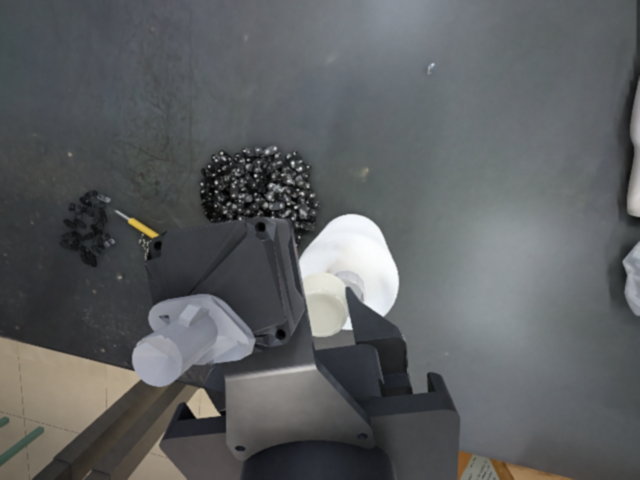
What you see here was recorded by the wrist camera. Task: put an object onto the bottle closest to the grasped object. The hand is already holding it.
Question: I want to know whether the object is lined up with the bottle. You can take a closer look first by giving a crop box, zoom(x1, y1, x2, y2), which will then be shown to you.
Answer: zoom(240, 210, 390, 360)
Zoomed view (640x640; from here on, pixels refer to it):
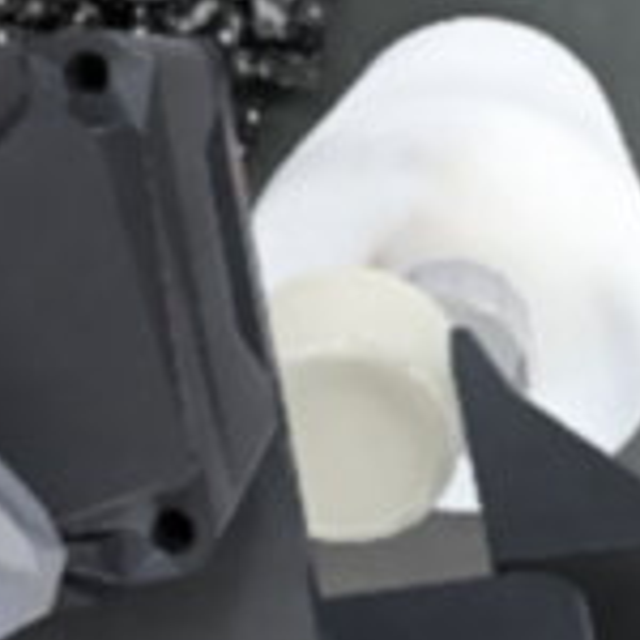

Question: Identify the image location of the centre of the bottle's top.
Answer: [448, 376]

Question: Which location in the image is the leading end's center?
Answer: [348, 367]

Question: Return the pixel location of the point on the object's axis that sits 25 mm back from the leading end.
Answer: [341, 446]

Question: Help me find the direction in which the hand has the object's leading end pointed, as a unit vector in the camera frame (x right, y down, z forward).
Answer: [0.05, -0.29, 0.95]

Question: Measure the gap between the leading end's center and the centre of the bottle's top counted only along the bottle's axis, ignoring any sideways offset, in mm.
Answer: 10.1 mm

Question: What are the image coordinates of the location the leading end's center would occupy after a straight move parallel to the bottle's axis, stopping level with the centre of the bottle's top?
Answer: [355, 346]

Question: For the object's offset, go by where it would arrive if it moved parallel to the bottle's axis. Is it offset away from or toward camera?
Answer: Toward

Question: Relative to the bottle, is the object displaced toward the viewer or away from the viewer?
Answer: Toward the viewer

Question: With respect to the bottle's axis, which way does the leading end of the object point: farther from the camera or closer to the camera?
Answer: closer

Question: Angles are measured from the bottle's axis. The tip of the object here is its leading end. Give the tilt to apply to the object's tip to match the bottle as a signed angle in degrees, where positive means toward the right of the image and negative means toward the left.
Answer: +6°

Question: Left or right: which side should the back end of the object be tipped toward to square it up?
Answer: Left
